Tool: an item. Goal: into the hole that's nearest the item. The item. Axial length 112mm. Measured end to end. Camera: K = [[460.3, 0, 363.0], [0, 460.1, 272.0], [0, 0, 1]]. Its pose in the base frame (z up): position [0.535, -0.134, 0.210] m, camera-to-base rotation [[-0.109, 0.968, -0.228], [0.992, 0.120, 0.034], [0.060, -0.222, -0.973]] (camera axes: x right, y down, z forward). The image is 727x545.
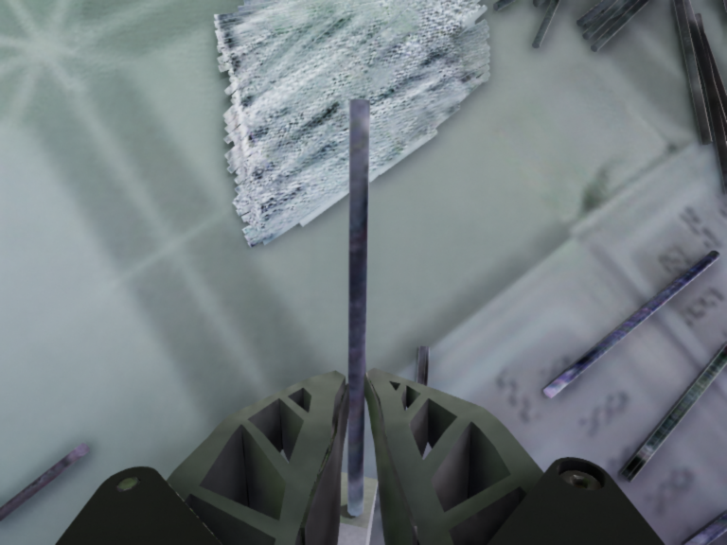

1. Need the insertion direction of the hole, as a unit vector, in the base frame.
[0.94, 0.00, -0.35]
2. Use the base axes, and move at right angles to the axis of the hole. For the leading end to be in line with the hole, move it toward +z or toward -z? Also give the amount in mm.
-z, 2.7 mm
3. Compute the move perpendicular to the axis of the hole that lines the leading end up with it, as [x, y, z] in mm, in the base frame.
[-1.0, -1.6, -2.7]
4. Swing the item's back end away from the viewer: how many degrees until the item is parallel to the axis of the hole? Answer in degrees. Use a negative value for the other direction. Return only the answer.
9.1
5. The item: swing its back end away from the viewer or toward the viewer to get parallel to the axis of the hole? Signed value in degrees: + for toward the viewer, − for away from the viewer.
-9.1
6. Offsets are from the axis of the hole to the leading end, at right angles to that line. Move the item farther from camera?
Yes
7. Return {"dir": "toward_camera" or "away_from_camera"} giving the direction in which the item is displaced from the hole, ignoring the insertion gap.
{"dir": "toward_camera"}
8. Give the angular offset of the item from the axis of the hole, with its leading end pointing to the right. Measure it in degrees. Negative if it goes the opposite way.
5.7
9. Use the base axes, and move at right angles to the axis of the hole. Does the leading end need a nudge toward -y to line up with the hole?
Yes
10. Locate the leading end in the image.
(355, 510)
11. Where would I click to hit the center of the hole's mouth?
(349, 511)
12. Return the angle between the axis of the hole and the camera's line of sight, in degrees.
55.1°
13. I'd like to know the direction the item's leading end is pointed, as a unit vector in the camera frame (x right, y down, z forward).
[-0.01, 0.96, 0.28]
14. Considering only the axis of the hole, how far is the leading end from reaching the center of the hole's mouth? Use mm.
2.6 mm
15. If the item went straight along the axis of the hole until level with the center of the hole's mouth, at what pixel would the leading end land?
(354, 518)
